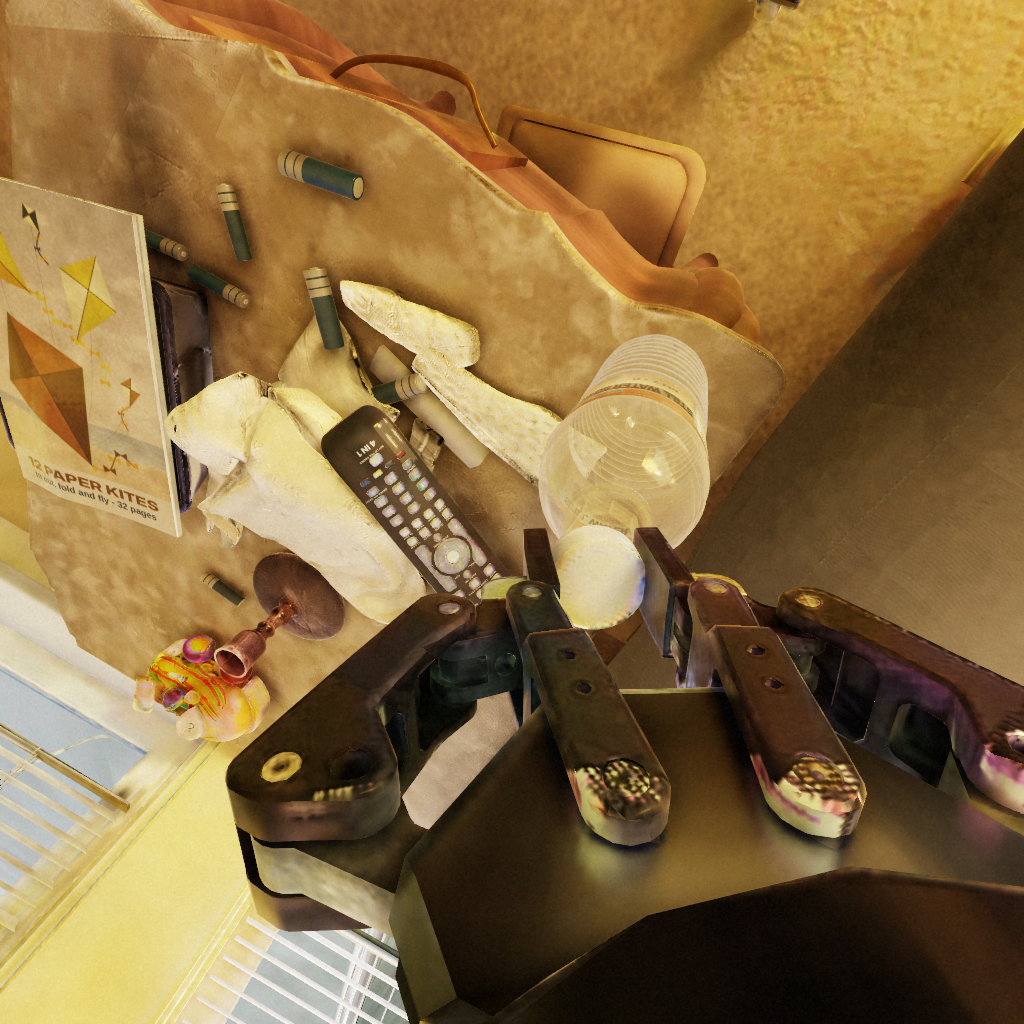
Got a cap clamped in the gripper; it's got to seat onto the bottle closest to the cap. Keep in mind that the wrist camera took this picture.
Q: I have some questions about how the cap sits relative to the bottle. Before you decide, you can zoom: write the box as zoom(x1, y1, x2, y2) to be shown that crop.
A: zoom(510, 470, 690, 650)
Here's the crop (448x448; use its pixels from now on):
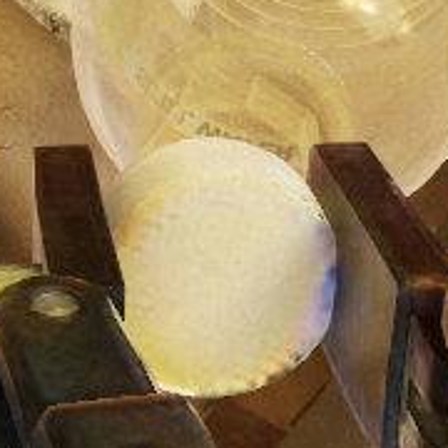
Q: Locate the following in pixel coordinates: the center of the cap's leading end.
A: (202, 250)
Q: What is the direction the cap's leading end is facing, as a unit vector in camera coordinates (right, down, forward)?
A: [-0.04, -0.34, 0.94]
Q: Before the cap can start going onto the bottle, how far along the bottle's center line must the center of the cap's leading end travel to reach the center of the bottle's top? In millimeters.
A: 17.1 mm
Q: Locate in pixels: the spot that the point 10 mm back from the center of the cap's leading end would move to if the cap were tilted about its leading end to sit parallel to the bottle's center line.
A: (187, 298)
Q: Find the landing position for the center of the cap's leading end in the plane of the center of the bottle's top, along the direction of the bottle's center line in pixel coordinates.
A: (226, 179)
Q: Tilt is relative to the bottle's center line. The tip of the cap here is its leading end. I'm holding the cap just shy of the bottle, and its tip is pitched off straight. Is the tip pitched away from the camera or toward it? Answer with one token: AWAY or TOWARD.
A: AWAY
